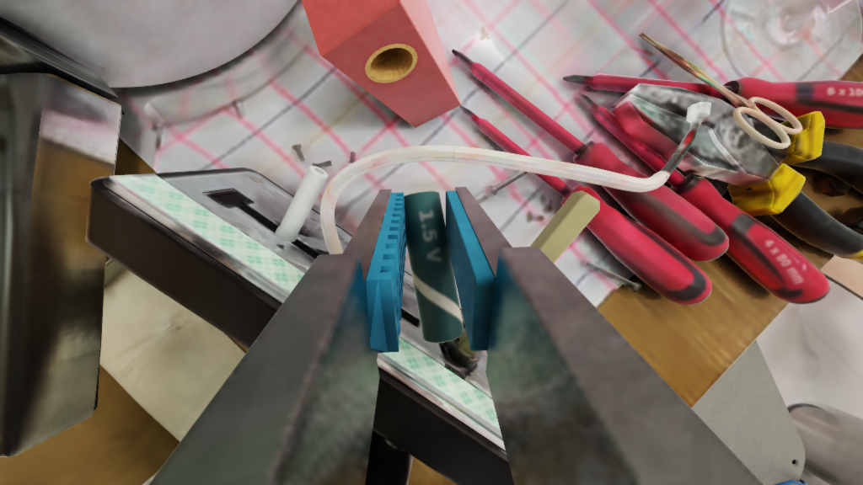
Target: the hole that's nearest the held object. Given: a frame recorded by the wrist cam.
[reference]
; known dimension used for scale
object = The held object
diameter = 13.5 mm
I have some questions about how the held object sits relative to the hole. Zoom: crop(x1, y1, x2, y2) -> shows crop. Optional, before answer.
crop(190, 0, 660, 470)
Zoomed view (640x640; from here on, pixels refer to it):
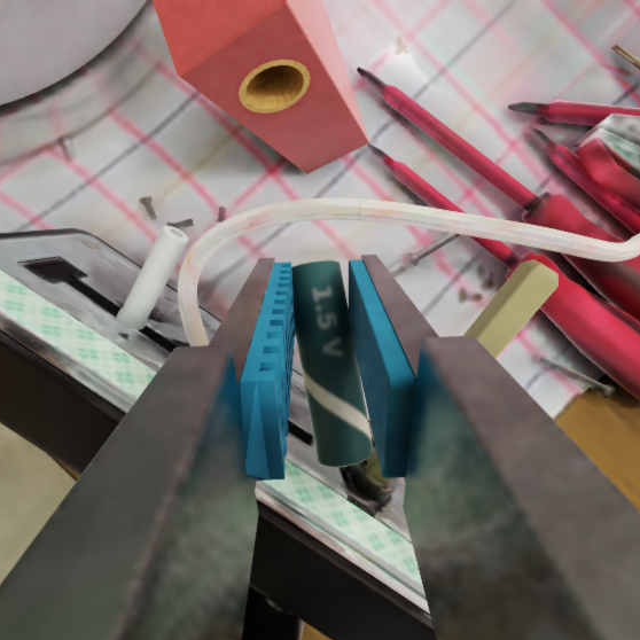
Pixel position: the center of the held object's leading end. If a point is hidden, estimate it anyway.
(312, 266)
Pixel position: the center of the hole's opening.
(275, 88)
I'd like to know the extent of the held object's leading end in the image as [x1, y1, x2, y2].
[284, 259, 339, 273]
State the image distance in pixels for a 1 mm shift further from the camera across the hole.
2.7
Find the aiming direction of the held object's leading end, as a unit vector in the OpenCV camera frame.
[-0.18, -0.98, 0.01]
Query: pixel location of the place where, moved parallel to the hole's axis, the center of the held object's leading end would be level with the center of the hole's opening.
(254, 90)
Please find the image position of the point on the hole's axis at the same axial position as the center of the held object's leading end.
(331, 261)
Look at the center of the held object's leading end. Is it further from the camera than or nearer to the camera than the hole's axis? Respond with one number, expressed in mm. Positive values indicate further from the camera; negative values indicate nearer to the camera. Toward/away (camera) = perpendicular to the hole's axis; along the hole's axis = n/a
-2.0
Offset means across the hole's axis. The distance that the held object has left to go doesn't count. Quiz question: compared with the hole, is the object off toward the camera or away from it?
Toward it
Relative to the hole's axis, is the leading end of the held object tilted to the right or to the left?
Right
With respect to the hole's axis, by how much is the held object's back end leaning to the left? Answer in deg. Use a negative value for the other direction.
+8
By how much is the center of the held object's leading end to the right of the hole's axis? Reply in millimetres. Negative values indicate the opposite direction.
-4.9
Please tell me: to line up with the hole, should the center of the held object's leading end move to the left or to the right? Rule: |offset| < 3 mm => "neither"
Right
